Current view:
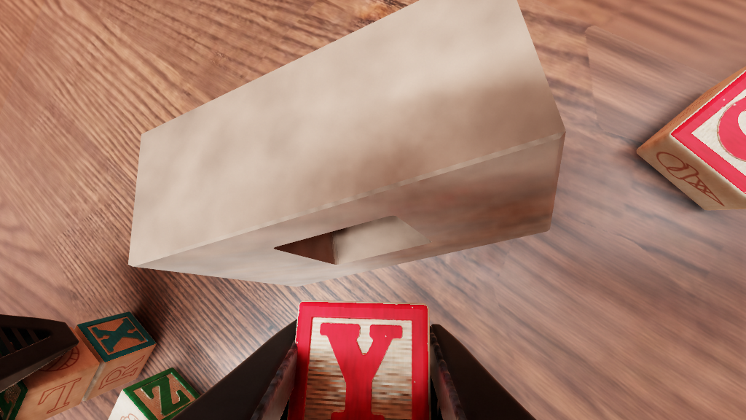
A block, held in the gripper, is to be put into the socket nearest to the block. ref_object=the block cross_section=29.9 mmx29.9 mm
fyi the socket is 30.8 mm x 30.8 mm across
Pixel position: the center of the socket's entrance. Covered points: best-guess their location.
(359,245)
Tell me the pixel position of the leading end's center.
(370,305)
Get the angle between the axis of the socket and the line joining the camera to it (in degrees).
75
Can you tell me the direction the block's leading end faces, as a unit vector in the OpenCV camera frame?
[0.04, -0.94, 0.33]
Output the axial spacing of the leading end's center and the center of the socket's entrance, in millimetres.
14.5
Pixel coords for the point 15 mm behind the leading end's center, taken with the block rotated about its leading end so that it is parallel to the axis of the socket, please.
(378,367)
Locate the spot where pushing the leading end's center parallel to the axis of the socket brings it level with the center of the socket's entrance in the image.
(363,252)
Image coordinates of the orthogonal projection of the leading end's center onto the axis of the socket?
(366,303)
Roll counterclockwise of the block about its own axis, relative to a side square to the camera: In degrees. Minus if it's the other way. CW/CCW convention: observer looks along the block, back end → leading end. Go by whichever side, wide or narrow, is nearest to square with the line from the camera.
8
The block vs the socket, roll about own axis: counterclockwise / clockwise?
clockwise
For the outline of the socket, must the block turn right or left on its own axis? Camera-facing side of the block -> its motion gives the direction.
left
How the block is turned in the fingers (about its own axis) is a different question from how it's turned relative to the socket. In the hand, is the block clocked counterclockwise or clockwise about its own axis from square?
counterclockwise
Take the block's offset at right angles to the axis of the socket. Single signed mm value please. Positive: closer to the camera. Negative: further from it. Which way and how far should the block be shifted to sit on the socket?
8.4
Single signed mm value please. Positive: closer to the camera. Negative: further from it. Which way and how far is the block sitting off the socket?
-8.4
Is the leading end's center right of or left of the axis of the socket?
right
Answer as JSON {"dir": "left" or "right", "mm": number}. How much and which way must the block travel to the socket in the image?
{"dir": "left", "mm": 0.9}
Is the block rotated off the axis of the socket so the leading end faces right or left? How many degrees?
10 degrees right
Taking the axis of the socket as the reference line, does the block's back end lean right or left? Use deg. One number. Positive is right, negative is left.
-10
